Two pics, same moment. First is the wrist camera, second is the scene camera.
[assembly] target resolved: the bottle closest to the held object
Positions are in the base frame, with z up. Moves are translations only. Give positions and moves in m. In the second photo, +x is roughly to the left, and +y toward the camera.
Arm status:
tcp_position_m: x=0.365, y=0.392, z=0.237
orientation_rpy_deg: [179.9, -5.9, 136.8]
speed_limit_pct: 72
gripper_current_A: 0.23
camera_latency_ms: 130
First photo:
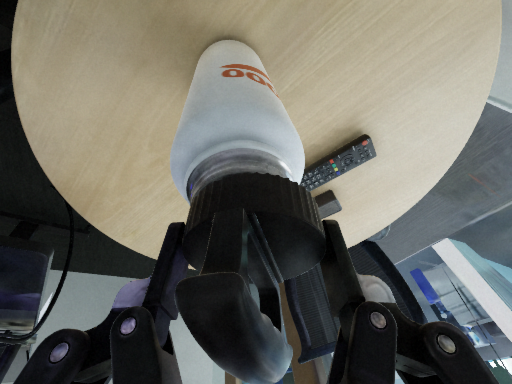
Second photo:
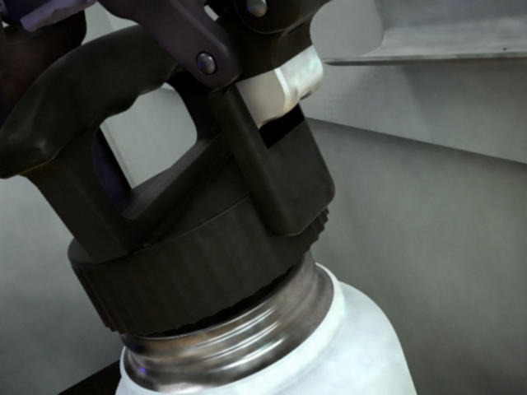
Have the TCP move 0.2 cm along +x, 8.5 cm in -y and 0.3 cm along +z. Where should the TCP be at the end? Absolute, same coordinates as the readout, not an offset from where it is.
x=0.367, y=0.307, z=0.240
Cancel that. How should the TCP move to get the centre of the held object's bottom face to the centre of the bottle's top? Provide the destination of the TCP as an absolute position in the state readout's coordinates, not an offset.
x=0.369, y=0.388, z=0.231
